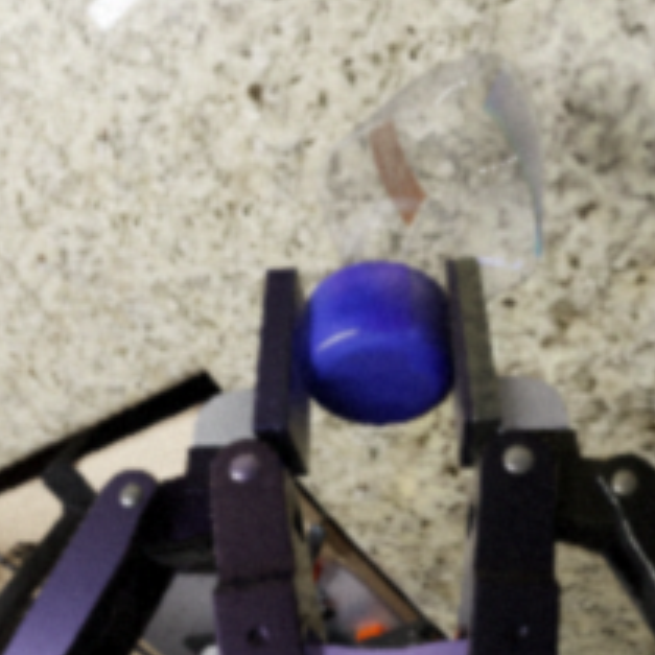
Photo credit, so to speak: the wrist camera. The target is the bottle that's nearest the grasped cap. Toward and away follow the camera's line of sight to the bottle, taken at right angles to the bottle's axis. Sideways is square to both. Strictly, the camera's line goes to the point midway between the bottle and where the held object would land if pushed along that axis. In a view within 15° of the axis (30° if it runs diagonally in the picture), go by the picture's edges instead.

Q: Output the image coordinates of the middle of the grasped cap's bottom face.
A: (378,316)

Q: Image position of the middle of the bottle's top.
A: (404,264)

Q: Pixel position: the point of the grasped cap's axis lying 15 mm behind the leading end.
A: (379,370)

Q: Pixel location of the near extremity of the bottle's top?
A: (428,213)

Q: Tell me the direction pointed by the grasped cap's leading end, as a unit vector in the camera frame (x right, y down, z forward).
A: [-0.02, -0.62, 0.78]

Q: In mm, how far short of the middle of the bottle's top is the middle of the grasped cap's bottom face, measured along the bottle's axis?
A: 26 mm

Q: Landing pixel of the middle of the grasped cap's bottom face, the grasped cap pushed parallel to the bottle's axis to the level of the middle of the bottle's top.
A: (404,263)

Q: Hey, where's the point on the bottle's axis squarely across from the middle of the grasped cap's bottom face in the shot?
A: (378,318)

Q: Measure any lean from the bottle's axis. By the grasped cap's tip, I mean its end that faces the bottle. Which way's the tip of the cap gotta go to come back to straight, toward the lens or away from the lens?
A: Away

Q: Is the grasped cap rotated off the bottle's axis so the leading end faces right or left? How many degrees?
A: left, 18 degrees

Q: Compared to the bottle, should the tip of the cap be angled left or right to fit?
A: Right.

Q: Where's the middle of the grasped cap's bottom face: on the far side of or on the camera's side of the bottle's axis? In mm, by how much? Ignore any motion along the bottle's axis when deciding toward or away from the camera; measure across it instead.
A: 0 mm
